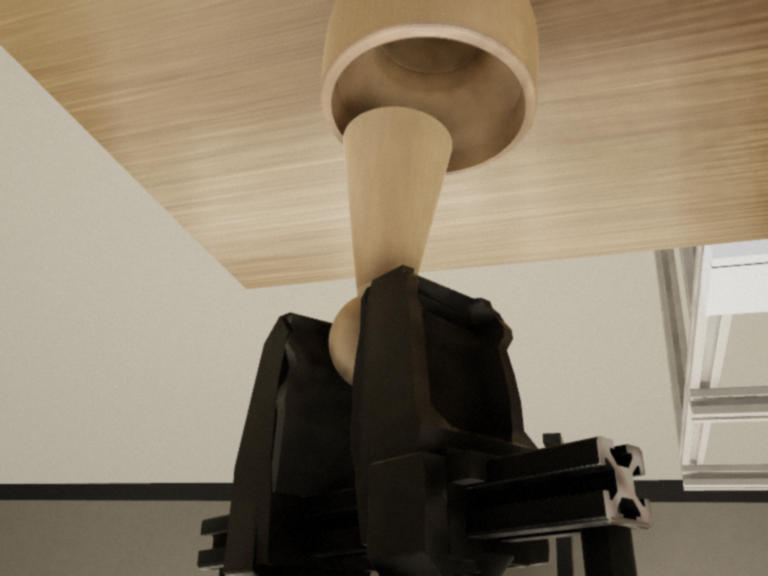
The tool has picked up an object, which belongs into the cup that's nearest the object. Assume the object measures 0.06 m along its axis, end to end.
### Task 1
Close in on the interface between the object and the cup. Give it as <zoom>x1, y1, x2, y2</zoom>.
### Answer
<zoom>160, 0, 600, 440</zoom>
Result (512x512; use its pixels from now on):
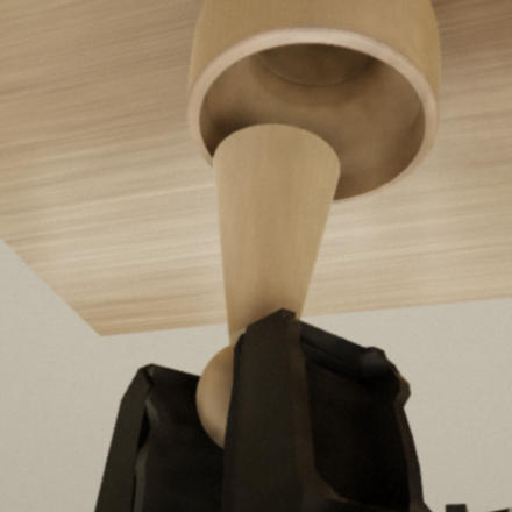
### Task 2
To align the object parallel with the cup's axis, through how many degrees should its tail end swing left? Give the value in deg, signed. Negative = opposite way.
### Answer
0
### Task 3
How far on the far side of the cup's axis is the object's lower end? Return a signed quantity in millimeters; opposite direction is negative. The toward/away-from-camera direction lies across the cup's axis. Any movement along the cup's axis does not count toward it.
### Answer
8
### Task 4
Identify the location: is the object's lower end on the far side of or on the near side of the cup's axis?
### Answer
Far side
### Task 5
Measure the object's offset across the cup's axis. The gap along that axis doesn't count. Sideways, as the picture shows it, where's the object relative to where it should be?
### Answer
Too far left
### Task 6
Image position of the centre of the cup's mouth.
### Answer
[311, 129]
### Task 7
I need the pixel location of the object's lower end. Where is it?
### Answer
[276, 167]
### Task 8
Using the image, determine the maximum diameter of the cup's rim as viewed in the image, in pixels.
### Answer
225
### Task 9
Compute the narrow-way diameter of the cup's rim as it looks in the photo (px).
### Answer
157
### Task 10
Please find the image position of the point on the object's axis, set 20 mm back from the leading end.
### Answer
[269, 252]
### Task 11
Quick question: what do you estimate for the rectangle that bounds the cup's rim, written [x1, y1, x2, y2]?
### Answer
[200, 41, 425, 199]
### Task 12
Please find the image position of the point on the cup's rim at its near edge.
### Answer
[319, 41]
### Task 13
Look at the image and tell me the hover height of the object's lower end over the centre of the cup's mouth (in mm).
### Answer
3
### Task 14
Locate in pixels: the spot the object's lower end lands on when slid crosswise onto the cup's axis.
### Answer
[310, 141]
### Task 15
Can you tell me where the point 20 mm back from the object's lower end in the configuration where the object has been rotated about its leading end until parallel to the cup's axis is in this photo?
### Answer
[269, 251]
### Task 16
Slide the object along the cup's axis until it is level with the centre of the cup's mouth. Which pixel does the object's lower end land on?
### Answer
[277, 155]
